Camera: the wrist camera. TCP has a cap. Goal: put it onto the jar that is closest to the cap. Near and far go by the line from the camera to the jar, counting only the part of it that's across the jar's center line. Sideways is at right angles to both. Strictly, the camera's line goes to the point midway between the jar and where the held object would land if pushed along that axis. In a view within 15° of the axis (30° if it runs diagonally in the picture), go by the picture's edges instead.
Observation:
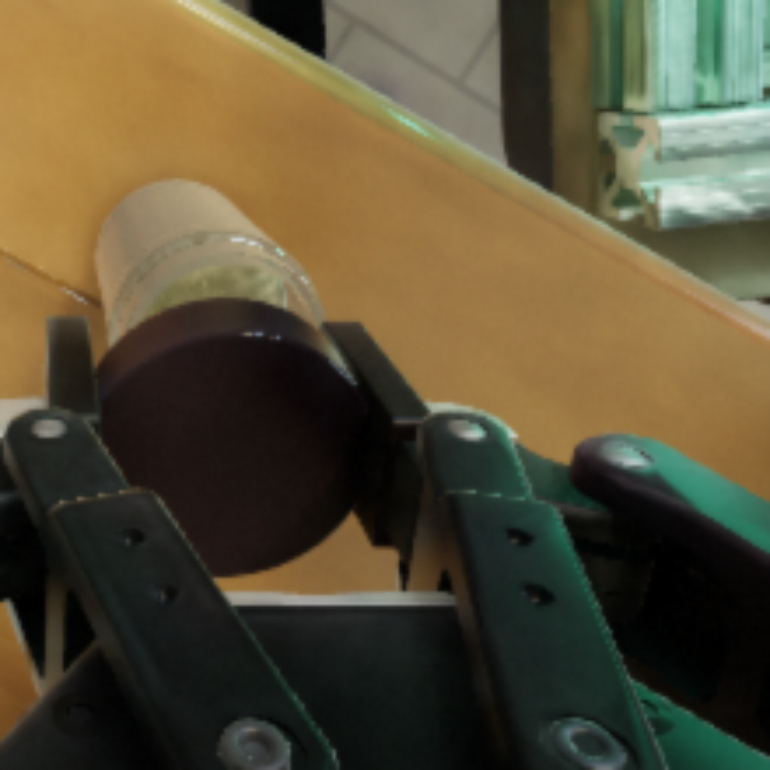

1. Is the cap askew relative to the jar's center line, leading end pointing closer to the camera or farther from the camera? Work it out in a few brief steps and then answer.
Leading end at (216, 419)
10 mm back along its center line: (227, 455)
If it were straight, that would be at (226, 444)
The difference has a component of 10.5 px farther from the camera
At about 6.16 px/mm, that's 10.5 / 6.16 = 1.7 mm
Its tail end leans asin(1.7 / 10) = 10° that way, so its leading end points closer to the camera
Answer: Closer
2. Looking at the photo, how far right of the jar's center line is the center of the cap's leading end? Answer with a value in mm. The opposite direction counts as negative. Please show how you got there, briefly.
Leading end at (216, 419), jar at (227, 356)
Gap along the axis ≈ 20.0 mm
Pushed straight on, it lands at (198, 378)
Its miss has a component of 35.7 px left
Scale that way ≈ 5.52 px/mm
Offset = 35.7 / 5.52 = 6.5 mm
Answer: -6.5
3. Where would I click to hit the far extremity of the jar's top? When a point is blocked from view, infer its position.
(270, 446)
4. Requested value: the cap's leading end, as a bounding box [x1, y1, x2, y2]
[79, 296, 351, 531]
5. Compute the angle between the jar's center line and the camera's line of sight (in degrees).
21 deg
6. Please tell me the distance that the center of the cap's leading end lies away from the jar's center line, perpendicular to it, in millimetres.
6.6 mm
